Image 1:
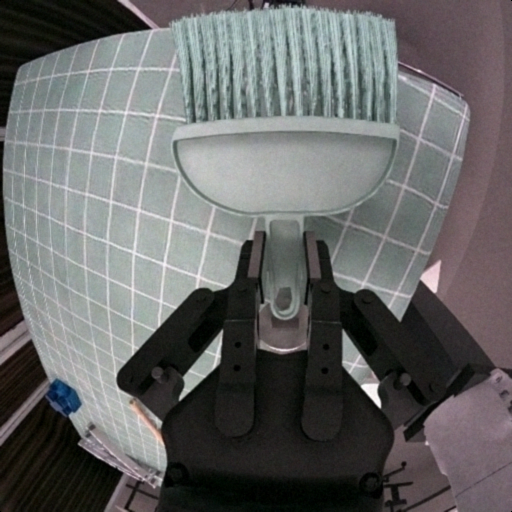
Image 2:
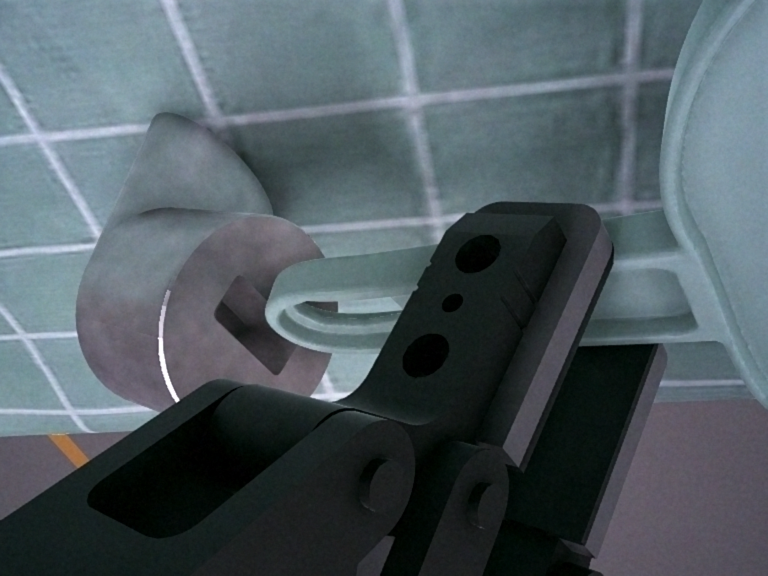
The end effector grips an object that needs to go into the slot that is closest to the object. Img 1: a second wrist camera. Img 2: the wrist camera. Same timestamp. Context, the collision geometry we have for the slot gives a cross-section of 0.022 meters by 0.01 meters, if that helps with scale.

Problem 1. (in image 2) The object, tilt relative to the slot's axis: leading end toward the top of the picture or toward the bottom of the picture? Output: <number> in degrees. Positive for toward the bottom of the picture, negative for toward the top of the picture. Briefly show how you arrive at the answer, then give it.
Leading end at (277, 313)
50 mm back along its center line: (512, 290)
If it were straight, that would be at (486, 354)
The difference has a component of 69.8 px toward the top of the picture
At about 6.32 px/mm, that's 69.8 / 6.32 = 11.0 mm
Its tail end leans asin(11.0 / 50) = 13° that way, so its leading end points toward the bottom of the picture
So: 13
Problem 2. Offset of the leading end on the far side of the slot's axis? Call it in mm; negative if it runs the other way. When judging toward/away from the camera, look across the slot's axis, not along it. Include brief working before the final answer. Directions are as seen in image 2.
Image 2: leading end at (277, 313), slot at (258, 326)
Image 1: leading end at (284, 316), slot at (285, 322)
Let g be the gap along the axis, d the offset away from image 2's camera, and s the offset downward in image 2
s ≈ -3.3 mm
In image 2 it looks 3.0 mm out along the axis: 0.64 g + 0.77 d + 0.01 s = 3.0
In image 1 it looks -0.3 mm across the axis (right is positive): 0.92 d + 0.4 s = -0.3
Solving: g = 3.4 mm, d = 1.1 mm
So: 1.1
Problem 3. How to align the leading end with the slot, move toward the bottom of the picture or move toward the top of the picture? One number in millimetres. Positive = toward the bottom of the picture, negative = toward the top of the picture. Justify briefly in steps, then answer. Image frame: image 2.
Leading end at (277, 313), slot at (258, 326)
Gap along the axis ≈ 3.3 mm
Pushed straight in, it lands at (266, 311)
Its miss has a component of 16.9 px toward the top of the picture
Scale that way ≈ 5.09 px/mm
Offset = 16.9 / 5.09 = 3.3 mm
So: 3.3
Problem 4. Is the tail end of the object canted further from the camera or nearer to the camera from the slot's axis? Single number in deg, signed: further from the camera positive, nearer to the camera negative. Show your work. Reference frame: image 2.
If it were straight, the object would be seen about 41° from end-on
It's seen about 49° from end-on
Its tail end leans 49 - 41 = 8° further from the camera, so its leading end points nearer to the camera
So: 8
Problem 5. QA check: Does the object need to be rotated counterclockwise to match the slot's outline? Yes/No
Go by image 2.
No
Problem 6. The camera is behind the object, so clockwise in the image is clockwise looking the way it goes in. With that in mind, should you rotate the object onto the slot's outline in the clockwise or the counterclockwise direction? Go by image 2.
Rotate it in the clockwise direction.
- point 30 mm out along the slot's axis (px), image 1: (284, 300)
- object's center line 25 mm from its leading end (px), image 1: (284, 290)
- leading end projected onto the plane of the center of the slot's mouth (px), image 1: (284, 318)
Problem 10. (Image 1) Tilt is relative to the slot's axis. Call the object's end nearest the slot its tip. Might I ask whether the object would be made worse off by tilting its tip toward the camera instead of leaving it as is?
Yes
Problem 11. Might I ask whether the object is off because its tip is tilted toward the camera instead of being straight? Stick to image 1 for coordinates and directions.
Yes
